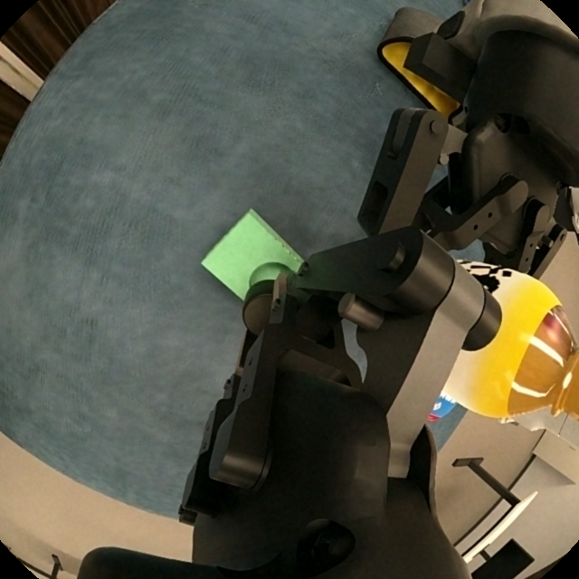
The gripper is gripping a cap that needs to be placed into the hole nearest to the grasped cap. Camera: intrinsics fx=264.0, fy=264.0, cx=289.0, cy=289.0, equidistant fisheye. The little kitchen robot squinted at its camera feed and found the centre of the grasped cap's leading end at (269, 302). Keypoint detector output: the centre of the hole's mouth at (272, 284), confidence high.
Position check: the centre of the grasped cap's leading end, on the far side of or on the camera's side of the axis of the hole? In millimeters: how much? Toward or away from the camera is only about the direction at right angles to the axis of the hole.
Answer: Far side, 1.6 mm
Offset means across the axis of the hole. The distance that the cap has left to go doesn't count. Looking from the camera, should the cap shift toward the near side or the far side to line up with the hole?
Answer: Near side
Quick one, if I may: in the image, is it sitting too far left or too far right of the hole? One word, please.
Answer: left
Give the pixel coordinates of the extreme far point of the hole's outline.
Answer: (273, 305)
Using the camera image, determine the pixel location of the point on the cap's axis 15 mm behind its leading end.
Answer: (269, 315)
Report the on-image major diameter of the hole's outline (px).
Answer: 48 px
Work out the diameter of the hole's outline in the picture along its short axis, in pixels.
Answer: 43 px
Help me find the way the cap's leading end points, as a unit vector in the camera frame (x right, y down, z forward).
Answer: [-0.05, -0.43, 0.90]
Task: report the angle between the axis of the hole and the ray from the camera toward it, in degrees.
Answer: 24°
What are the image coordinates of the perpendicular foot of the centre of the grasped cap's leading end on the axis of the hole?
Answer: (273, 299)
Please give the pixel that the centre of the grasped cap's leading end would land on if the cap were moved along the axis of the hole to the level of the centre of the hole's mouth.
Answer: (269, 286)
